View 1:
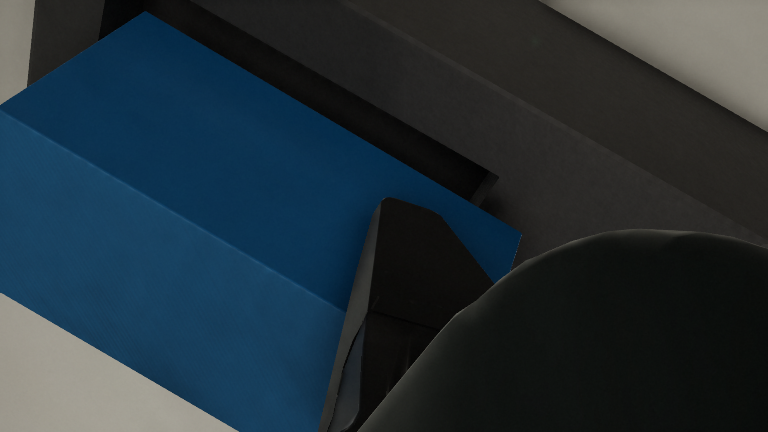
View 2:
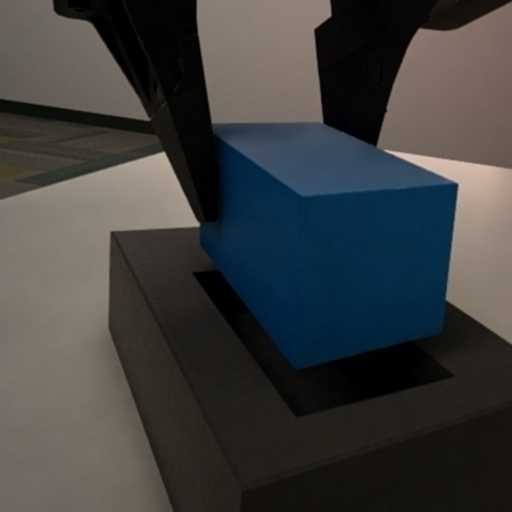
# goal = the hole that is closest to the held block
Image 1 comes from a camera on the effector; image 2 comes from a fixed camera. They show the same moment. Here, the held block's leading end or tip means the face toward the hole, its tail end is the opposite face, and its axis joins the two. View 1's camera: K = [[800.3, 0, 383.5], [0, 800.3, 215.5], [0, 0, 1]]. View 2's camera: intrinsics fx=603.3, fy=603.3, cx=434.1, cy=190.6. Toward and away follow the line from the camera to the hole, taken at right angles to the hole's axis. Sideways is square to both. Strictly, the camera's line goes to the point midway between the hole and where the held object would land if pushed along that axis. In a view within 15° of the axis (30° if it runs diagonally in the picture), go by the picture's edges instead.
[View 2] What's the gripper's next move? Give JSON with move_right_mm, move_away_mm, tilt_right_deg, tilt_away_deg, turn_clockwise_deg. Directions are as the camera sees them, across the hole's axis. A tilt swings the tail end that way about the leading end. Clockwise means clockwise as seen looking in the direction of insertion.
{"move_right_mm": 1.2, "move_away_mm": -9.7, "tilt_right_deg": 3, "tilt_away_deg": 2, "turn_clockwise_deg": -1}
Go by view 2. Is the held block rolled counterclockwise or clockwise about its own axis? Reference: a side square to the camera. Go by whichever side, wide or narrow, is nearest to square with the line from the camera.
counterclockwise
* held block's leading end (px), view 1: [298, 195]
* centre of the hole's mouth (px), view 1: [275, 145]
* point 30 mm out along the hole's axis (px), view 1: [202, 236]
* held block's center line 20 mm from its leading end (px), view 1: [254, 254]
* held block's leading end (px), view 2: [307, 284]
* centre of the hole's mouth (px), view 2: [308, 318]
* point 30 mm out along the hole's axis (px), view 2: [318, 214]
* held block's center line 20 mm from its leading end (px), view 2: [310, 219]
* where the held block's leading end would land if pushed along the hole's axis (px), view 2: [305, 303]
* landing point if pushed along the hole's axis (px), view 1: [310, 178]
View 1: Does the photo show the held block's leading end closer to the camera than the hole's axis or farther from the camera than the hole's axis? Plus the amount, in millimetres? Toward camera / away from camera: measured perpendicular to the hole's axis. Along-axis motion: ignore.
1.6 mm farther
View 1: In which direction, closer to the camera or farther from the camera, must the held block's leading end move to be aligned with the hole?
closer
